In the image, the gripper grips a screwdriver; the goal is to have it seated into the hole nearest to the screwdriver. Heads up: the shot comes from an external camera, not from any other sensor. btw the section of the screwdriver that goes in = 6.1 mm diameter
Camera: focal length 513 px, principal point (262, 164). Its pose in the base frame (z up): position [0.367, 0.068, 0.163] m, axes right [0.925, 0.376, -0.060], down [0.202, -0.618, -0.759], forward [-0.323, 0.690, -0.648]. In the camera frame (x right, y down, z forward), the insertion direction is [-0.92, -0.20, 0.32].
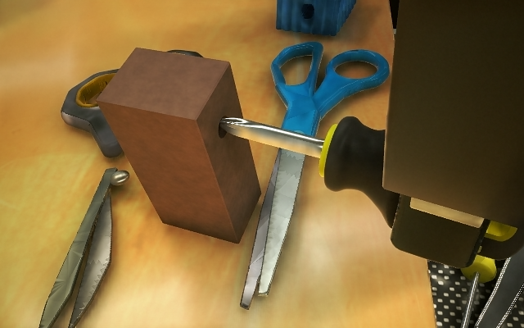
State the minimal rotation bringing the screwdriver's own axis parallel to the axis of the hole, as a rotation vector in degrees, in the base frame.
[0, -3, 1]
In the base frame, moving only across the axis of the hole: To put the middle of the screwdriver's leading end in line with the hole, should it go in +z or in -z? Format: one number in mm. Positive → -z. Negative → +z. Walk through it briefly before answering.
Move down in the image ≈ 1.4 mm, along [0.00, -0.64, -0.77]
Move away from the camera ≈ 4.6 mm, along [0.00, 0.77, -0.64]
z: 1.4 × -0.77 + 4.6 × -0.64 = -4.0 mm
=> 4.0
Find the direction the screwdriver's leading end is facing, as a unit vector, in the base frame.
[-1.00, 0.03, 0.06]
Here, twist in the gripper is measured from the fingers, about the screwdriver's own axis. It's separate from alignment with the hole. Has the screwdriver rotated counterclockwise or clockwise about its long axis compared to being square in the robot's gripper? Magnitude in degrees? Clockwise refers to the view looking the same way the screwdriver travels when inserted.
3 degrees clockwise
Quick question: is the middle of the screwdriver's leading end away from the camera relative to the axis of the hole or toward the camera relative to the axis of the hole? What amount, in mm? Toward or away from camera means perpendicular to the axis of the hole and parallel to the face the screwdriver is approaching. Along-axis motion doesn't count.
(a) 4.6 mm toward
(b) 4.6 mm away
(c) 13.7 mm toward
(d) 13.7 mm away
a
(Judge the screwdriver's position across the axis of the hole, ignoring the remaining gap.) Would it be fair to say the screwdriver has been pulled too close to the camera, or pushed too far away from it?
pulled
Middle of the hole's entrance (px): (223, 127)
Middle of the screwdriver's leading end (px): (221, 122)
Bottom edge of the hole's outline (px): (221, 138)
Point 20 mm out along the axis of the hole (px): (278, 138)
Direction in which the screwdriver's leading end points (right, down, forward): [-0.92, -0.26, 0.30]
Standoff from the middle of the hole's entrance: 0.9 mm
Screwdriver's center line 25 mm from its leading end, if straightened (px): (292, 136)
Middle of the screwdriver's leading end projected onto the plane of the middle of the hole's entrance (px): (218, 121)
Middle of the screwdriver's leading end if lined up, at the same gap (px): (225, 127)
